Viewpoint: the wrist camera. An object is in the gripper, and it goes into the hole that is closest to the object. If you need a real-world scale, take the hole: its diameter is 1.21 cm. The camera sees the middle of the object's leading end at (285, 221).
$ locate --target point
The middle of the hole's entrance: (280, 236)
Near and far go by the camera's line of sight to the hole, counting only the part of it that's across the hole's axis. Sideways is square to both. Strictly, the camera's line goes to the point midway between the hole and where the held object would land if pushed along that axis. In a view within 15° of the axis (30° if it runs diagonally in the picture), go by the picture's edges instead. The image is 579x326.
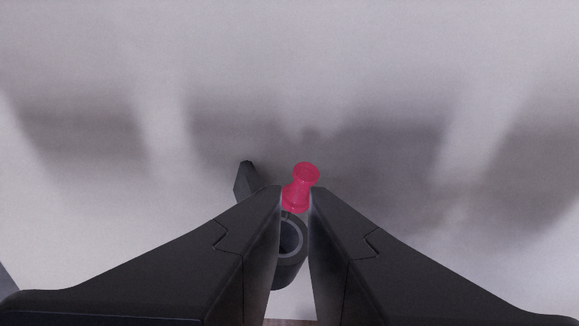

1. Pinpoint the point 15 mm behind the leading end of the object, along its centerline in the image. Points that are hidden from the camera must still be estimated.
(298, 190)
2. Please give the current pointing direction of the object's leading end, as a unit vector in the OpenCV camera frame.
[-0.24, 0.63, 0.74]
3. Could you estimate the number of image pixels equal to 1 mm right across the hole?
3.2
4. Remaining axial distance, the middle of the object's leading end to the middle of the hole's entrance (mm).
15 mm
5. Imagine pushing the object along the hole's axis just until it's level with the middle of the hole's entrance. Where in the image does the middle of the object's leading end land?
(273, 247)
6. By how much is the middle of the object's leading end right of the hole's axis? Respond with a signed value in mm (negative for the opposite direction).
-1
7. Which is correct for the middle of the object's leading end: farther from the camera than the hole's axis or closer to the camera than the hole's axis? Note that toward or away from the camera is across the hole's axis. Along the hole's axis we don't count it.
Closer
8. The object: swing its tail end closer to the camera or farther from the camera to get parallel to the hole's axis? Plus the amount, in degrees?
0 degrees
